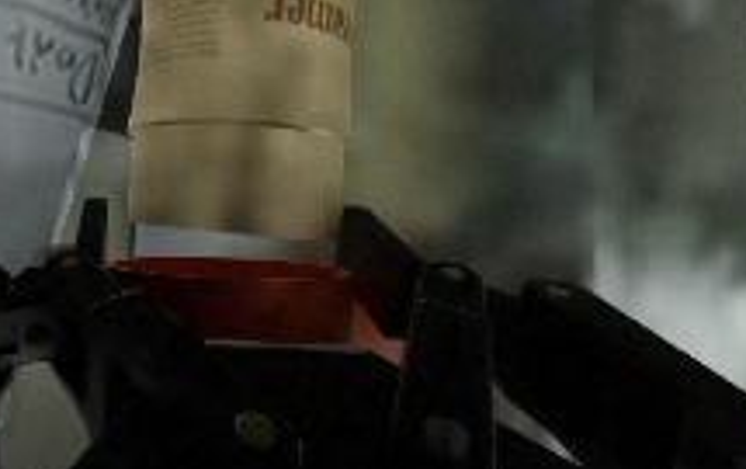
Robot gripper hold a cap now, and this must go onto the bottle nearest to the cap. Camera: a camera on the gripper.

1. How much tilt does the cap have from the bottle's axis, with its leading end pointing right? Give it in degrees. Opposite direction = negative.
-3.6
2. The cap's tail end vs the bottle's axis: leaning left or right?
right
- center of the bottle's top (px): (227, 230)
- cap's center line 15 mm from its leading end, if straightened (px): (220, 314)
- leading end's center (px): (223, 265)
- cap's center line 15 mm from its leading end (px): (223, 315)
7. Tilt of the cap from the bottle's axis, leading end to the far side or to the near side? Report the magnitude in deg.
0.5 degrees to the far side
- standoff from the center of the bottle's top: 10.6 mm
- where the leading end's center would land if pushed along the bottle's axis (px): (225, 230)
